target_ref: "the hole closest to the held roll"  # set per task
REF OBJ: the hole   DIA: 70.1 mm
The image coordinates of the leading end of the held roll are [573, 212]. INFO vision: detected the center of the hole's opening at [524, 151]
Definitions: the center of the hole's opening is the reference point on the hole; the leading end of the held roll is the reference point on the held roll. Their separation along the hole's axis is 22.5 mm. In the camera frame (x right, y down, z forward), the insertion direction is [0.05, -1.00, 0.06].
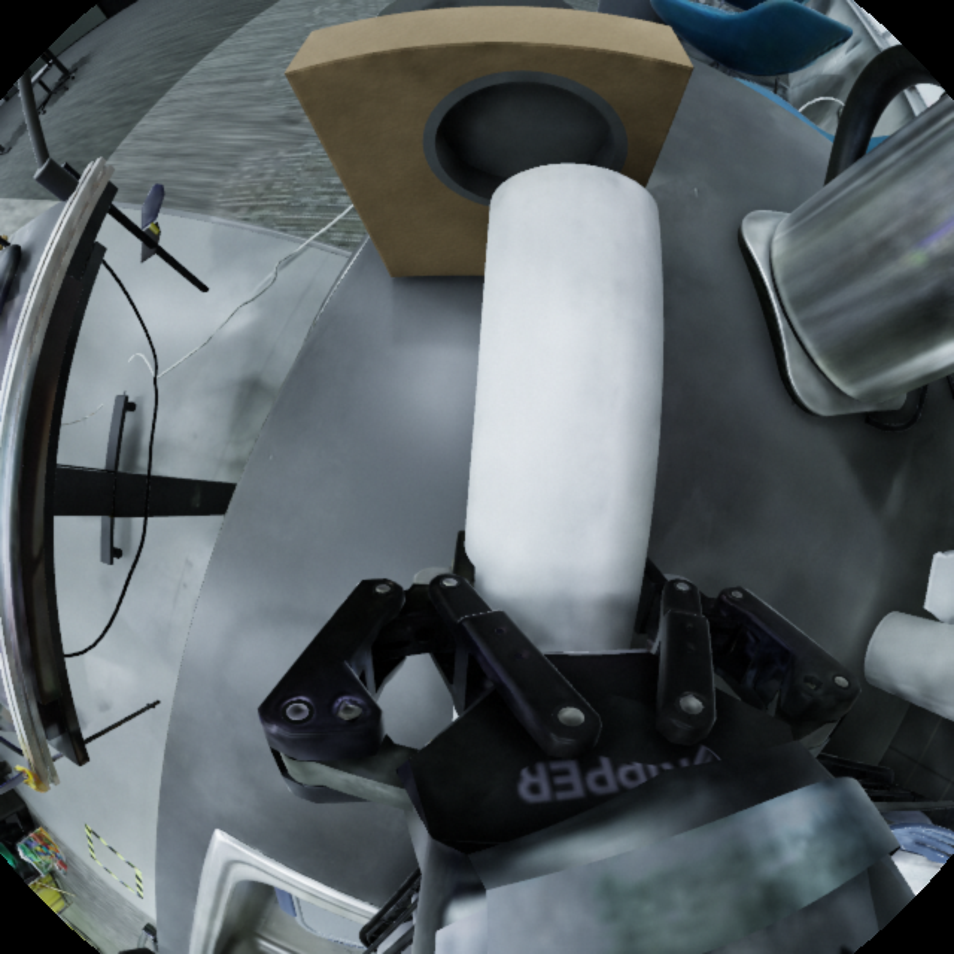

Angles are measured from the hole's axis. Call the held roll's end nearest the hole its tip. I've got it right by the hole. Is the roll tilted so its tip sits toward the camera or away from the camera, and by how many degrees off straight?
Tip toward the camera, 8°

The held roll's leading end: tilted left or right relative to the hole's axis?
right

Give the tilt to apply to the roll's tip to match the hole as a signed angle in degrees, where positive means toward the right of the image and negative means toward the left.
-3°

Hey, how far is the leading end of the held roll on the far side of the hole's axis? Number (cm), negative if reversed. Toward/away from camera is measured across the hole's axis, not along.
1.34

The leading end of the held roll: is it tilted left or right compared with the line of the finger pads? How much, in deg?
0°

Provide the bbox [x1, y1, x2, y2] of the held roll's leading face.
[490, 162, 658, 249]

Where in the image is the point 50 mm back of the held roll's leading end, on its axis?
[571, 330]

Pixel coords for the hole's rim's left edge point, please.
[436, 158]

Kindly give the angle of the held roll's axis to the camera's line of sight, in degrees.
58°

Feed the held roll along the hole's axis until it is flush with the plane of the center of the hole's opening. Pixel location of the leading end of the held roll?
[570, 173]
